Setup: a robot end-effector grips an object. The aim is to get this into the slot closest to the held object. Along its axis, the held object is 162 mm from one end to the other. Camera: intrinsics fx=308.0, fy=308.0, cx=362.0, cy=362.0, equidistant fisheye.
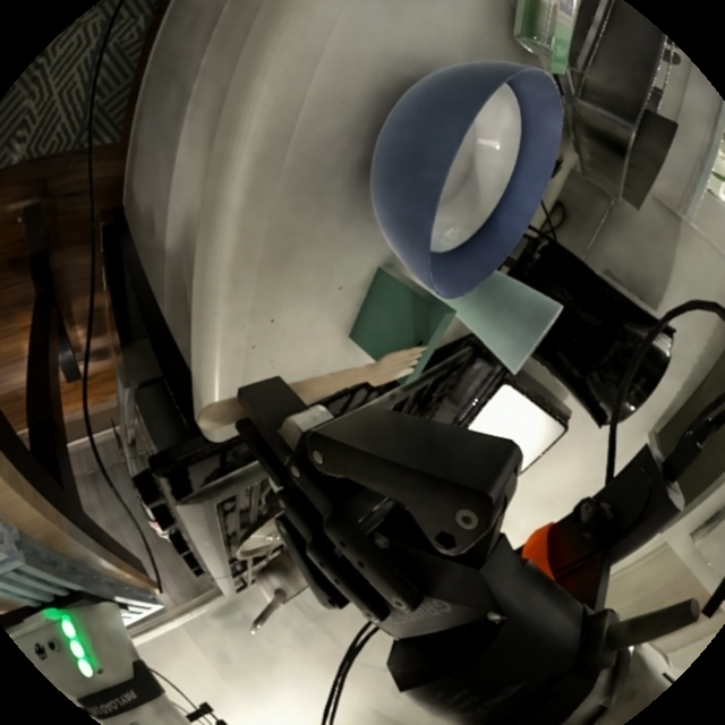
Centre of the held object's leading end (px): (419, 358)
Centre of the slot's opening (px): (413, 354)
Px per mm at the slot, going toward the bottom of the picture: 1.3
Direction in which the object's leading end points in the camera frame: [0.69, -0.17, 0.70]
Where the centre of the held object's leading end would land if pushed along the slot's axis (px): (420, 358)
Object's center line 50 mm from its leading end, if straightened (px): (378, 375)
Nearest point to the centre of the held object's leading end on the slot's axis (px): (412, 354)

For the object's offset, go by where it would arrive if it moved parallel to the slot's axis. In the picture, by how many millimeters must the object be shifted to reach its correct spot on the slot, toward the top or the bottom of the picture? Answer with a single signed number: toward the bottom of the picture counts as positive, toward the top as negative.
-4.7 mm

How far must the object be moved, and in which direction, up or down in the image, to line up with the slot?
4.7 mm up

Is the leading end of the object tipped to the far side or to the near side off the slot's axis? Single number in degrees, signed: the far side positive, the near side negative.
-2

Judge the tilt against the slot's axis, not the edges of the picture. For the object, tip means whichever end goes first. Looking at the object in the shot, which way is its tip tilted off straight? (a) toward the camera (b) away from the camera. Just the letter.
a

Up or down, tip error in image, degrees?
Down 4°

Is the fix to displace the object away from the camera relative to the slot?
Yes

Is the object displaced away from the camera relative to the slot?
No
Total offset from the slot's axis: 6.7 mm
